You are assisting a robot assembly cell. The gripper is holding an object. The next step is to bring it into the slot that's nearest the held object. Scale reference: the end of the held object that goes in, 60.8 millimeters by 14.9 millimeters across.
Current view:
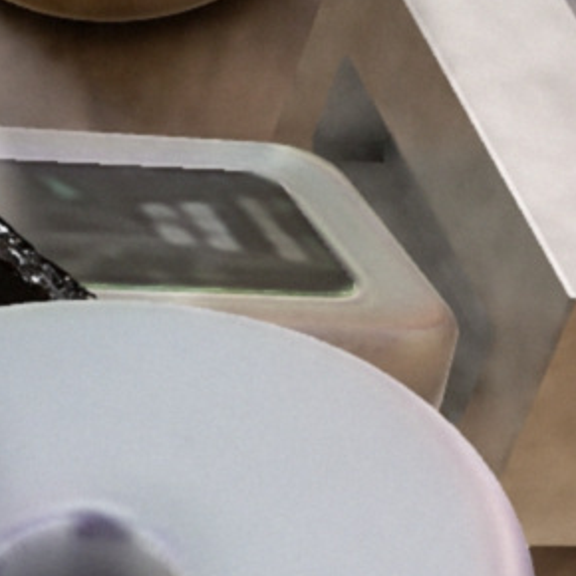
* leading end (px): x=391, y=281
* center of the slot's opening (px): x=398, y=237
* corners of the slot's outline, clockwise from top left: x=345, y=48, x=497, y=332, x=455, y=435, x=307, y=149
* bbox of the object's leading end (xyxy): [314, 157, 472, 412]
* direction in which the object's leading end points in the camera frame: [0.90, 0.02, 0.44]
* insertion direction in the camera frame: [0.89, 0.02, 0.45]
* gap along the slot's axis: 0.5 mm
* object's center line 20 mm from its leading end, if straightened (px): x=264, y=277
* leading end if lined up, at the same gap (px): x=395, y=237
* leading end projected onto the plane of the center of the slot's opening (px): x=394, y=281
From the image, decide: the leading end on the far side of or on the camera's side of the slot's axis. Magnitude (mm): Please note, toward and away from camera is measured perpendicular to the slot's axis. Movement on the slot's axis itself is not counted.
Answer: 0.8 mm to the far side
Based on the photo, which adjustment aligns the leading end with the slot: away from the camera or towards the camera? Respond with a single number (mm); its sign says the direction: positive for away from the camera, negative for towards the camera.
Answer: -0.8
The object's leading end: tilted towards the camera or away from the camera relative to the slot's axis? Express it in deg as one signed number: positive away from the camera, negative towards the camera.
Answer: 0
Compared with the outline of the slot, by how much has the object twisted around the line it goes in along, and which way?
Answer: Anticlockwise, 11°.
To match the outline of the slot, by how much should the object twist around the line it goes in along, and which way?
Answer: Clockwise, 11°.
